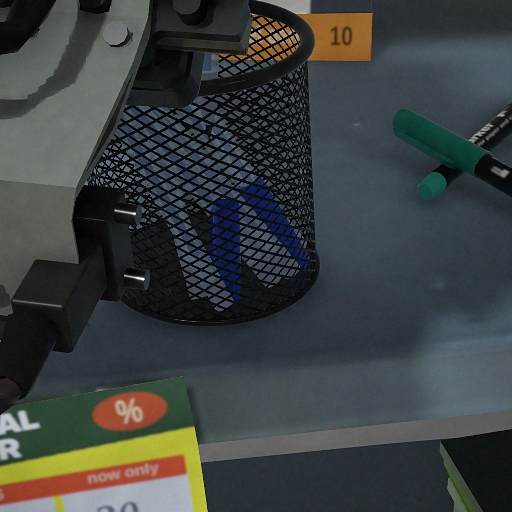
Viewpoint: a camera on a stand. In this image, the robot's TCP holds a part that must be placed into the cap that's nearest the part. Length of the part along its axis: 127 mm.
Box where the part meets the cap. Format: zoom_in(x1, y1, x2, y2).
zoom_in(170, 100, 300, 230)
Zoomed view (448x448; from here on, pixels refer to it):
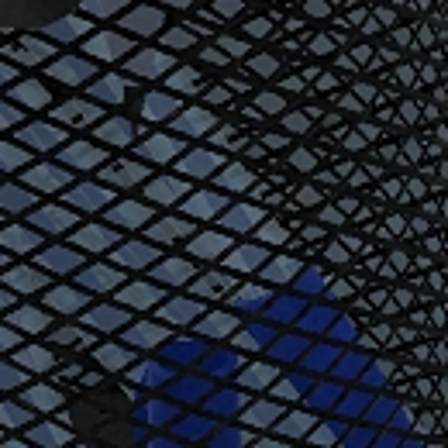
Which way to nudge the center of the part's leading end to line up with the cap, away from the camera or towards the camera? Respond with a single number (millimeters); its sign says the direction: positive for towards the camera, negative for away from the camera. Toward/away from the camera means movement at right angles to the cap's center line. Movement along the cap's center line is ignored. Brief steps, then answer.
Lower end at [135, 136], cap at [192, 358]
Gap along the axis ≈ 26.3 mm
Pushed straight in, it lands at [145, 371]
Its miss has a component of 11.4 px towards the camera
Scale that way ≈ 4.63 px/mm
Offset = 11.4 / 4.63 = 2.5 mm
Answer: -2.5
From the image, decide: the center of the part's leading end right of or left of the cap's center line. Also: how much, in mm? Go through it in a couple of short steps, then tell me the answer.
Lower end at [135, 136], cap at [192, 358]
Gap along the axis ≈ 26.3 mm
Pushed straight in, it lands at [145, 371]
Its miss has a component of 47.0 px left
Scale that way ≈ 9.79 px/mm
Offset = 47.0 / 9.79 = 4.8 mm
Answer: 4.8 mm left
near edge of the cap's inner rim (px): [193, 376]
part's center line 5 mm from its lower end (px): [134, 89]
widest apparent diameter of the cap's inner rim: 73 px
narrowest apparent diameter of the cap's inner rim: 34 px
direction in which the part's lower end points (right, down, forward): [0.00, 0.87, 0.49]
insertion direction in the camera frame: [0.02, 0.86, 0.51]
